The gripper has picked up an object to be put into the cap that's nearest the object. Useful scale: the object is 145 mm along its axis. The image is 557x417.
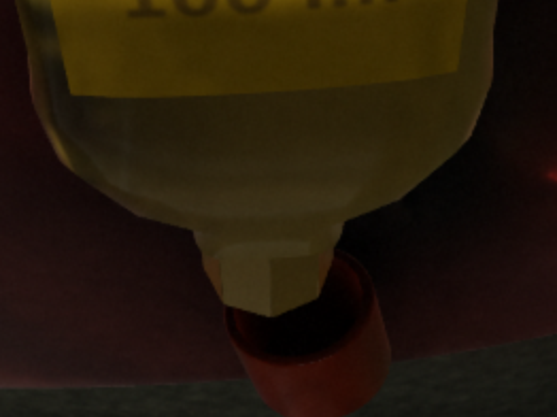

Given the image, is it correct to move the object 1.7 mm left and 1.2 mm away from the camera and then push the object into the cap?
Not yet. That move goes the wrong way. Swing the object's back end 10 deg left and 6 deg away from the camera, pivoting on its leading end. Shift the object 1.7 mm right and 1.2 mm away from the camera. Then slide it straight in.
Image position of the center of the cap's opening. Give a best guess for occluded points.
(297, 302)
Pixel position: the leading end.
(268, 263)
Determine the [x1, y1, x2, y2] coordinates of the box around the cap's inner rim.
[234, 250, 361, 356]
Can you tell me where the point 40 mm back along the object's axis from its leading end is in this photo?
(260, 51)
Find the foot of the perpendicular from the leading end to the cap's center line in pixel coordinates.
(278, 251)
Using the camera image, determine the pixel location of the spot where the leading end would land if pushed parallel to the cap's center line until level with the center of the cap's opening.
(288, 313)
